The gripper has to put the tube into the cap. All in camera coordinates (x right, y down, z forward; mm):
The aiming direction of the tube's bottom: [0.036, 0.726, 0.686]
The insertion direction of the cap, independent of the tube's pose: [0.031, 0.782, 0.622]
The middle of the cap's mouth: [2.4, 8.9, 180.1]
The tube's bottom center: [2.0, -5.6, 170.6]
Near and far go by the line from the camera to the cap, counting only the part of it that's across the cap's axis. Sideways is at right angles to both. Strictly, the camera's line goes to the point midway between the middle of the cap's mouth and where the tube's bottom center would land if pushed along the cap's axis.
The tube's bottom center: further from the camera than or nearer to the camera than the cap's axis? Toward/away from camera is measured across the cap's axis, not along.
Further
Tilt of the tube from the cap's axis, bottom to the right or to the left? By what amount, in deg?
0°
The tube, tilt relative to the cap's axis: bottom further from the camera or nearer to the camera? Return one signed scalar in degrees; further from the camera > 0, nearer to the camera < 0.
5
